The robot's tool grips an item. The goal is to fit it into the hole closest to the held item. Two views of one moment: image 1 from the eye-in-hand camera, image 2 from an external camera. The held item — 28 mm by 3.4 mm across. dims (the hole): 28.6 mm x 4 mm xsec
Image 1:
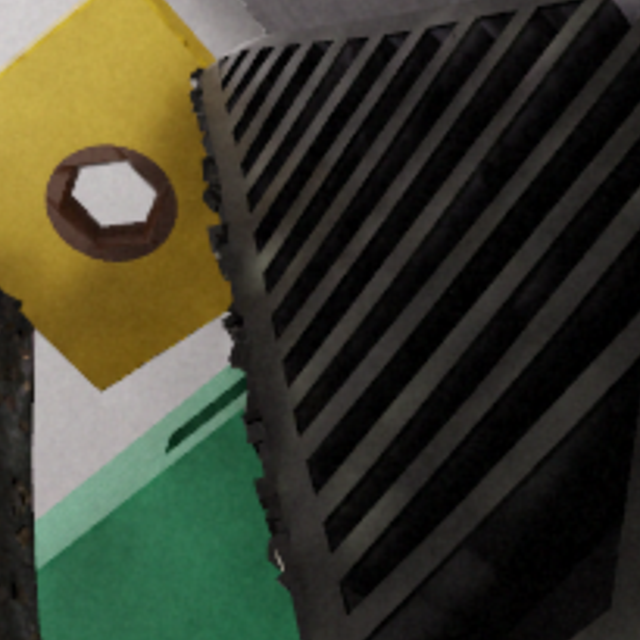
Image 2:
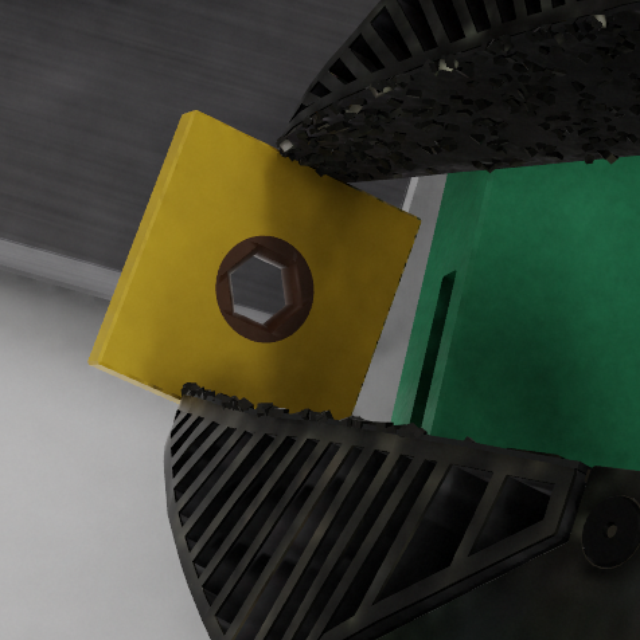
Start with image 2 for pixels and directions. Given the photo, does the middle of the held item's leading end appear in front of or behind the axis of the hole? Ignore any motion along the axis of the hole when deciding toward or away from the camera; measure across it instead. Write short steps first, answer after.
Image 2: leading end at (371, 342), hole at (421, 396)
Image 1: leading end at (220, 307), hole at (275, 359)
Let g be the gap along the axis, d the offset away from image 2's camera, and s the offset downward in image 2
s ≈ -3.8 mm
In image 2 it looks 6.6 mm out along the axis: 0.95 g + 0.31 d = 6.6
In image 1 it looks -0.2 mm across the axis (right is positive): 0.58 d - 0.81 s = -0.2
Solving: g = 8.8 mm, d = -5.7 mm
Answer: in front
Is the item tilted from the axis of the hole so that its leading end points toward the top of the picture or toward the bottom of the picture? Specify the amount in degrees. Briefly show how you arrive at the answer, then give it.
Leading end at (371, 342)
20 mm back along its center line: (208, 267)
If it were straight, that would be at (192, 285)
The difference has a component of 22.3 px toward the top of the picture
At about 9.74 px/mm, that's 22.3 / 9.74 = 2.3 mm
Its back end leans asin(2.3 / 20) = 7° that way, so its leading end points toward the bottom of the picture
Answer: down, 7°
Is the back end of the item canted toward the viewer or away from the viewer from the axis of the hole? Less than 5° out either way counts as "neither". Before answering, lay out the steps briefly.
If it were straight, the item would be seen about 73° from end-on
It's seen about 65° from end-on
Its back end leans 73 - 65 = 8° toward the viewer, so its leading end points away from the viewer
Answer: toward
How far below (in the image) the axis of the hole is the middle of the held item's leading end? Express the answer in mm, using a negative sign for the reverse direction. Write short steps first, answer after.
Leading end at (371, 342), hole at (421, 396)
Gap along the axis ≈ 8.8 mm
Pushed straight in, it lands at (449, 367)
Its miss has a component of 35.8 px toward the top of the picture
Scale that way ≈ 9.38 px/mm
Offset = 35.8 / 9.38 = 3.8 mm
Answer: -3.8
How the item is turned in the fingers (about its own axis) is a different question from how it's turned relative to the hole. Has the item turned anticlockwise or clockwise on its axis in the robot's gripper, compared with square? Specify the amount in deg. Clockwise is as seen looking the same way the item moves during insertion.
clockwise, 1°
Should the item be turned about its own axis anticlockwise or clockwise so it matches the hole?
anticlockwise
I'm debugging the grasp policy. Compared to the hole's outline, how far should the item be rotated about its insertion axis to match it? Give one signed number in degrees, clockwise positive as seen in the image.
-6°
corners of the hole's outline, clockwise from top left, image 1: (170, 435), (391, 258), (393, 274), (164, 456)
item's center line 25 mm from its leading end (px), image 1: (22, 99)
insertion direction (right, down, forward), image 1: [0.69, 0.71, 0.13]
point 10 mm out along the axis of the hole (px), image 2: (336, 369)
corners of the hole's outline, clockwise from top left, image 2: (442, 276), (457, 268), (400, 521), (386, 525)
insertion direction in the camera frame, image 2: [0.95, 0.29, 0.14]
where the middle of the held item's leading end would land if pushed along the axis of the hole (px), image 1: (289, 377)
